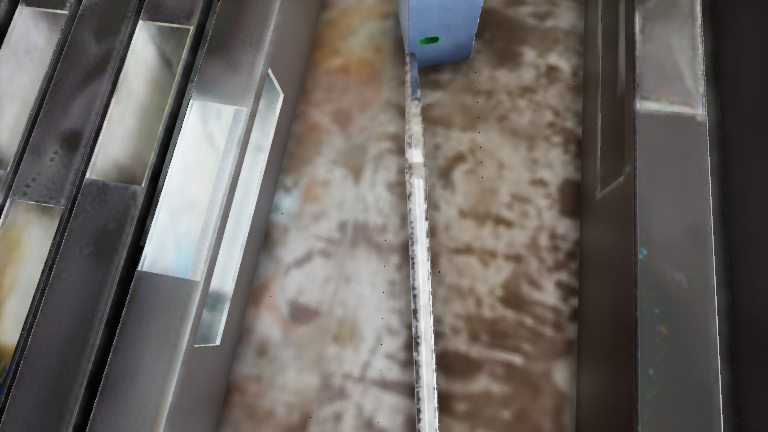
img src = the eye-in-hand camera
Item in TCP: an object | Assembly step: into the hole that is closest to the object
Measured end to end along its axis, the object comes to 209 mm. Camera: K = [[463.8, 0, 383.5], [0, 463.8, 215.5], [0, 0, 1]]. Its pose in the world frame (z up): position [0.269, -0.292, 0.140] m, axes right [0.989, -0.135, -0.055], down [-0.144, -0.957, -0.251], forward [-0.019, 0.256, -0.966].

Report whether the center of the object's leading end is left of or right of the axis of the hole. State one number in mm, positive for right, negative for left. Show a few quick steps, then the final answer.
Leading end at [410, 52], hole at [429, 40]
Gap along the axis ≈ 2.3 mm
Pushed straight in, it lands at [409, 47]
Its miss has a component of 20.6 px left
Scale that way ≈ 2.93 px/mm
Offset = 20.6 / 2.93 = 7.0 mm
Final answer: -7.0

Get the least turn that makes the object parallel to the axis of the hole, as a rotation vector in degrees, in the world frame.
[5, 0, 6]

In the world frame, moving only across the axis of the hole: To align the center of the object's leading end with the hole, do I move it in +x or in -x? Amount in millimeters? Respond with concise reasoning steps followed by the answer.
Move right ≈ 7.0 mm, along [0.99, 0.00, 0.13]
Move away from the camera ≈ -1.1 mm, along [0.13, 0.00, -0.99]
x: 7.0 × 0.99 + -1.1 × 0.13 = 6.8 mm
Final answer: 6.8 mm +x

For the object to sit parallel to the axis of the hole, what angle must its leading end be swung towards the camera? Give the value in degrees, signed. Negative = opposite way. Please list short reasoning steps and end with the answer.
If it were straight, the object would be seen about 57° from end-on
It's seen about 51° from end-on
Its tail end leans 57 - 51 = 6° towards the camera, so its leading end points away from the camera
Final answer: 6

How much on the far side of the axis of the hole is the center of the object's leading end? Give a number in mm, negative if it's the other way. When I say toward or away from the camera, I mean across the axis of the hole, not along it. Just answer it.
1.1

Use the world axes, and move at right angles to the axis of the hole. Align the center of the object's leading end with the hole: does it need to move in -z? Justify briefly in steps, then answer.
Move right ≈ 7.0 mm, along [0.99, 0.00, 0.13]
Move away from the camera ≈ -1.1 mm, along [0.13, 0.00, -0.99]
z: 7.0 × 0.13 + -1.1 × -0.99 = 2.0 mm
Final answer: No

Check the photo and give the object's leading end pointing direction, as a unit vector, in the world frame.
[0.11, 0.99, -0.09]

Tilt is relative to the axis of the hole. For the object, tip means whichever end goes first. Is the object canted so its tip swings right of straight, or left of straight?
Right

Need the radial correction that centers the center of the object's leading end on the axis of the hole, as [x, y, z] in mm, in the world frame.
[6.8, 0.0, 2.0]
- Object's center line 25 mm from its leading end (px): [413, 115]
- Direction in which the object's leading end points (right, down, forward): [-0.02, -0.94, 0.34]
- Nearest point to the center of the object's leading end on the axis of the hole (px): [430, 46]
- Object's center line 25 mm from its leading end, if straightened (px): [422, 118]
